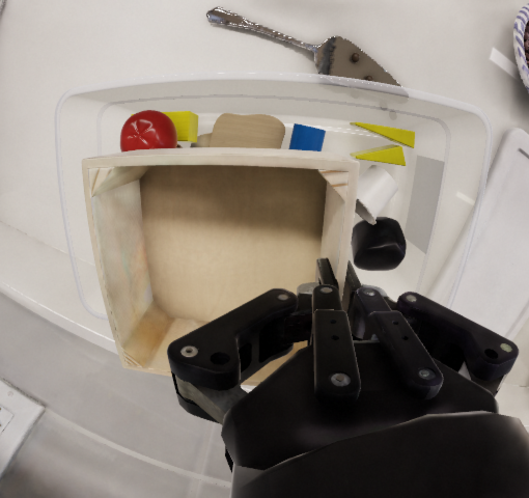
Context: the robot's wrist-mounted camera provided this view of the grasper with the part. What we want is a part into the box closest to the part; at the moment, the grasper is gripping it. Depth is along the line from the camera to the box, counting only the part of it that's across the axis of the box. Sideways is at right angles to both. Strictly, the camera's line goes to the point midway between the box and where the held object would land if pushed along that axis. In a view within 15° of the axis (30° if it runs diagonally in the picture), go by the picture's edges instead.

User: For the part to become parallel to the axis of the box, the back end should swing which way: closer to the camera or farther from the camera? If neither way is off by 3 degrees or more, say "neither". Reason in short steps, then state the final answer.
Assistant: If it were straight, the part would be seen about 24° from end-on
It's seen about 24° from end-on
Its back end leans 24 - 24 = 0°
Answer: neither
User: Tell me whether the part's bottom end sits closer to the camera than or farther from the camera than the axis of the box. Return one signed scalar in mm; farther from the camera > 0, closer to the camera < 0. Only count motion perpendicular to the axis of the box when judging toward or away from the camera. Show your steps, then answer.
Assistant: Leading end at (230, 245), box at (257, 224)
Gap along the axis ≈ 5.9 mm
Pushed straight in, it lands at (232, 242)
Its miss has a component of 26.8 px farther from the camera
Scale that way ≈ 1.35 px/mm
Offset = 26.8 / 1.35 = 19.9 mm
Answer: +19.9
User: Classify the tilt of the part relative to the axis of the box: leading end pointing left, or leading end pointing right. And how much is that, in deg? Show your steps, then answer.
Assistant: Leading end at (230, 245)
50 mm back along its center line: (215, 280)
If it were straight, that would be at (213, 280)
The difference has a component of 1.7 px right
At about 1.86 px/mm, that's 1.7 / 1.86 = 0.9 mm
Its back end leans asin(0.9 / 50) = 1° that way, so its leading end points left
Answer: 1 degree left
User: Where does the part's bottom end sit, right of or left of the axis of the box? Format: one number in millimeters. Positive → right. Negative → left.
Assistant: -10.7
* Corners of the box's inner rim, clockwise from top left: (59, 98), (489, 118), (432, 342), (87, 311)
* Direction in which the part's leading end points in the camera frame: [0.04, -0.38, 0.92]
